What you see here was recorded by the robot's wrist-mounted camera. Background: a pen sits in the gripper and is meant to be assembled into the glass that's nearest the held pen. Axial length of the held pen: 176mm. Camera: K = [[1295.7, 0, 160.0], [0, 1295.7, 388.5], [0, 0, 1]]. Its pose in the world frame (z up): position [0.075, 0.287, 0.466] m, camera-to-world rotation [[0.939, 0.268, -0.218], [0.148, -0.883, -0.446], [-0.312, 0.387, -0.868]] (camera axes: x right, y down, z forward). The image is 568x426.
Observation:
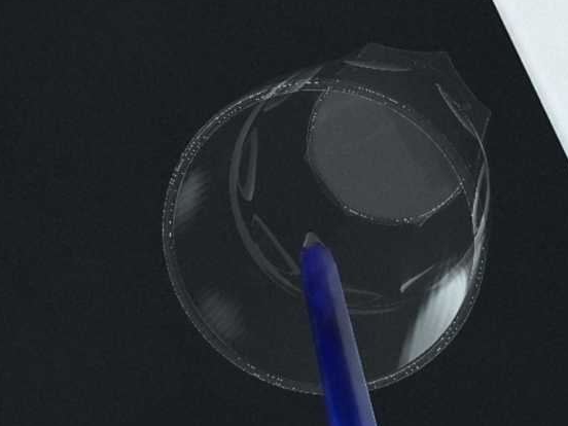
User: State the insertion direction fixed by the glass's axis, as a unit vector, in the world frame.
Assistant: [0.00, 0.00, -1.00]

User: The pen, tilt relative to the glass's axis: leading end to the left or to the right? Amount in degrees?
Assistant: 17 degrees left

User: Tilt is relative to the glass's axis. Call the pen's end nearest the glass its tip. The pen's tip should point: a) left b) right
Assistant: b

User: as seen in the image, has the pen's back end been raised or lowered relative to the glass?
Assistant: it's been lowered.

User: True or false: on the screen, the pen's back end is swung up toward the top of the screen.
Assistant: False

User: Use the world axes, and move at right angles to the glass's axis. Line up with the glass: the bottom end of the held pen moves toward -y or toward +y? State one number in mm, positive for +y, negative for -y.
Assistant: -4.6

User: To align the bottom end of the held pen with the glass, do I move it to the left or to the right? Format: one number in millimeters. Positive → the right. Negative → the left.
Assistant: 1.3

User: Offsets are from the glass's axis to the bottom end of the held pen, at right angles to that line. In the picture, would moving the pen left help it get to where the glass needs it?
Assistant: No

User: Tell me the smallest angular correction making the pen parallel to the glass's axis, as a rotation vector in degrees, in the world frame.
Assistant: [-3, -18, 0]

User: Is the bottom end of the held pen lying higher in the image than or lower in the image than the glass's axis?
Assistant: Higher

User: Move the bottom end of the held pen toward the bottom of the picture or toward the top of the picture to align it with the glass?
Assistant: Down

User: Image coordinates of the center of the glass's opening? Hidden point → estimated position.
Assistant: [317, 245]

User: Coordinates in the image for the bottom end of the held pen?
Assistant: [309, 229]

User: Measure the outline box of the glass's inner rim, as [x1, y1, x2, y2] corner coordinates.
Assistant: [170, 90, 474, 387]

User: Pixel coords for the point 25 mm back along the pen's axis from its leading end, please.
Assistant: [319, 274]

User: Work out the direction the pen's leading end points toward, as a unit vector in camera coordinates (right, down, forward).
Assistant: [0.01, -0.50, 0.87]

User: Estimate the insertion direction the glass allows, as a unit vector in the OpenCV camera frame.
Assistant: [0.31, -0.39, 0.87]

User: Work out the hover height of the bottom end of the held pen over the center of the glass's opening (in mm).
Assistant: 4.2

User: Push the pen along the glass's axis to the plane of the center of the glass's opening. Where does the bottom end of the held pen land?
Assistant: [313, 224]
